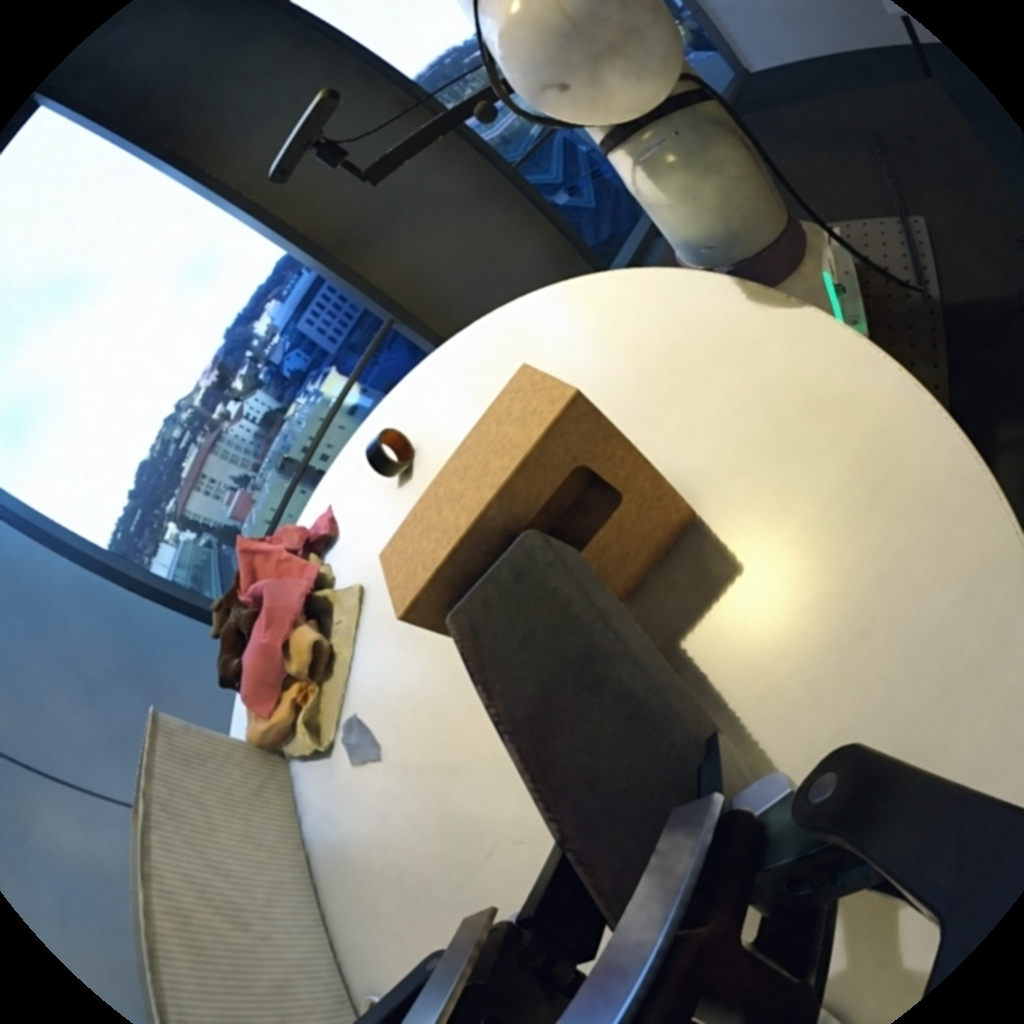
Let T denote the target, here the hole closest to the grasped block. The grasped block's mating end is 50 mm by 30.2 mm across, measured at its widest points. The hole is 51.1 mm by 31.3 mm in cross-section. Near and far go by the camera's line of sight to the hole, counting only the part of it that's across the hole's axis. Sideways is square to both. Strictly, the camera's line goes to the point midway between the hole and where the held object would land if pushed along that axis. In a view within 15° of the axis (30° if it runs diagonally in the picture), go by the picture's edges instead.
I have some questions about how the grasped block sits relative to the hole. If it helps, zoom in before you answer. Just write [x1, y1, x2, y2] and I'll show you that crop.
[240, 270, 760, 790]
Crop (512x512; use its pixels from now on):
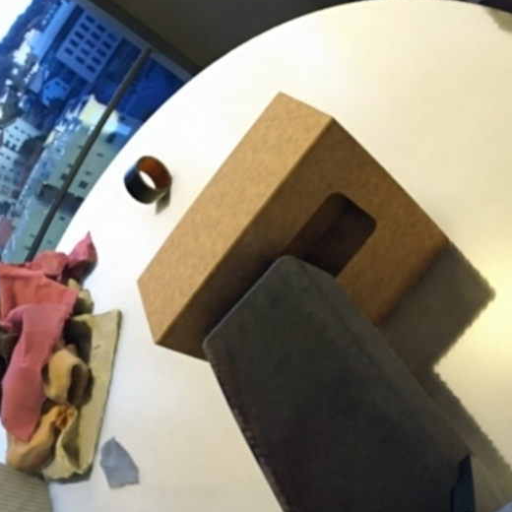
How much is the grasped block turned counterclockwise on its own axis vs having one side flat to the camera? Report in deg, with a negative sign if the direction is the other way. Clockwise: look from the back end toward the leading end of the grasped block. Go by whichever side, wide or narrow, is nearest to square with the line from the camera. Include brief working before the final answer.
Across its leading end, its midline runs from [226, 347] to [304, 261]
Square to the camera, that would run from [210, 338] to [316, 275]
So it's rolled about 27° counterclockwise
Final answer: 27
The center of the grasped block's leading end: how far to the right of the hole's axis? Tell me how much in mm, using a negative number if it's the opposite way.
-27.1
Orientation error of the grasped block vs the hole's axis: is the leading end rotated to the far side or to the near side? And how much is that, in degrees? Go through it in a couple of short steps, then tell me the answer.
If it were straight, the grasped block would be seen about 46° from end-on
It's seen about 53° from end-on
Its back end leans 53 - 46 = 7° to the far side, so its leading end points to the near side
Final answer: near side, 7 deg
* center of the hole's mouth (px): [316, 257]
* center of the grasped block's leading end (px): [263, 307]
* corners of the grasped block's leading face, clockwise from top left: [279, 249], [326, 272], [250, 353], [199, 341]
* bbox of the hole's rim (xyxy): [246, 185, 380, 319]
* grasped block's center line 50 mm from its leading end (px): [331, 416]
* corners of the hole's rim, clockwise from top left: [335, 185], [380, 224], [300, 319], [246, 294]
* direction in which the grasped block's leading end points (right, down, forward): [-0.42, -0.58, 0.70]
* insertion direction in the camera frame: [-0.39, -0.48, 0.78]
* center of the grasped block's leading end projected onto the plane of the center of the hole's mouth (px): [259, 300]
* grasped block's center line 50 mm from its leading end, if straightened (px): [329, 407]
